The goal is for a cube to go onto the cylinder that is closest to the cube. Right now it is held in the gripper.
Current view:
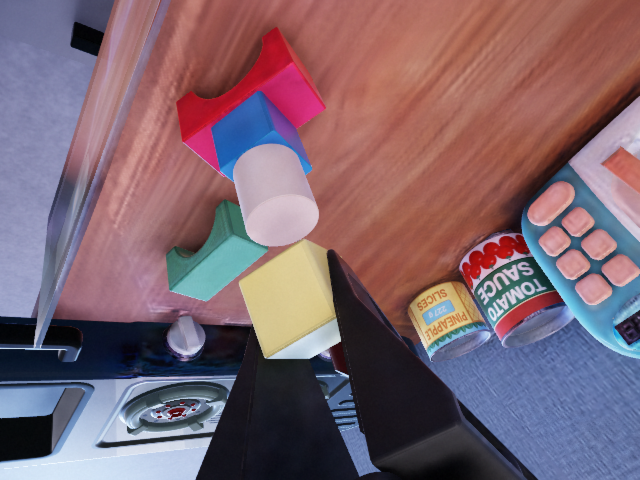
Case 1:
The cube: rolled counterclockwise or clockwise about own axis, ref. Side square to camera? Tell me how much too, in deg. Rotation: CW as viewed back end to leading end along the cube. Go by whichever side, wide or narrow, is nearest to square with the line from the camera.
23° counterclockwise

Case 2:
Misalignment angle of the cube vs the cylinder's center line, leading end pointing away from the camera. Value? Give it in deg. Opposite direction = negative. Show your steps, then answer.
Leading end at [292, 267]
20 mm back along its center line: [313, 317]
If it were straight, that would be at [306, 315]
The difference has a component of 5.6 px away from the camera
At about 1.42 px/mm, that's 5.6 / 1.42 = 3.9 mm
Its back end leans asin(3.9 / 20) = 11° that way, so its leading end points towards the camera
Final answer: -11

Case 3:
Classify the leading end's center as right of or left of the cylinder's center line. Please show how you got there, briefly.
Leading end at [292, 267], cylinder at [283, 222]
Gap along the axis ≈ 19.7 mm
Pushed straight on, it lands at [280, 226]
Its miss has a component of 4.4 px left
Scale that way ≈ 2.63 px/mm
Offset = 4.4 / 2.63 = 1.7 mm
Final answer: Left

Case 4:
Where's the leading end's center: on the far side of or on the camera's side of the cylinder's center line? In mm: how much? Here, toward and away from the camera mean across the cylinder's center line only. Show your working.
Leading end at [292, 267], cylinder at [283, 222]
Gap along the axis ≈ 19.7 mm
Pushed straight on, it lands at [280, 226]
Its miss has a component of 3.3 px away from the camera
Scale that way ≈ 1.69 px/mm
Offset = 3.3 / 1.69 = 2.0 mm
Final answer: 2.0 mm to the far side

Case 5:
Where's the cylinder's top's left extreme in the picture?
[246, 233]

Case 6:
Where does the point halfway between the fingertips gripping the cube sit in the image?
[307, 280]

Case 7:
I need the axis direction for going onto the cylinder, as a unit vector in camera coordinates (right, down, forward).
[-0.28, -0.75, 0.60]

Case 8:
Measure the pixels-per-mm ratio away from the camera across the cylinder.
1.7
